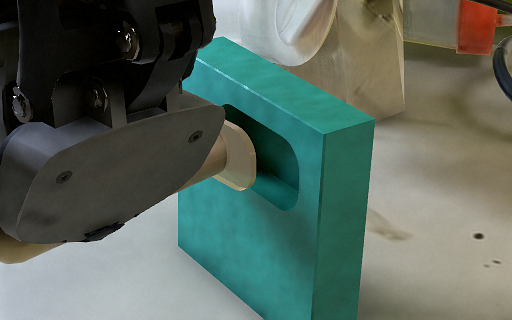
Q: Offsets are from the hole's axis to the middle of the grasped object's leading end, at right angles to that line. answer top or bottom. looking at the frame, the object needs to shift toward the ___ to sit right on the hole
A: bottom
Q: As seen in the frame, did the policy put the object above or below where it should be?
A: Above
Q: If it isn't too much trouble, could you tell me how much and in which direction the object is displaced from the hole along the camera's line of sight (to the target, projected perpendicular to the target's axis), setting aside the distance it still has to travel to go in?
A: 12 mm away from the camera
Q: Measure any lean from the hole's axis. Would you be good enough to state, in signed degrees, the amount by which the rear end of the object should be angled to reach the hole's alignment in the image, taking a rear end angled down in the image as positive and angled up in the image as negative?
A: -6°
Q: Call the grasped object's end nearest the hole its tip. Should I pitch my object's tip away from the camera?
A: No.
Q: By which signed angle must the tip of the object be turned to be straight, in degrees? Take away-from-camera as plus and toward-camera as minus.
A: -4°
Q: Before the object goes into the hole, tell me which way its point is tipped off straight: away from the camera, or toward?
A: Away
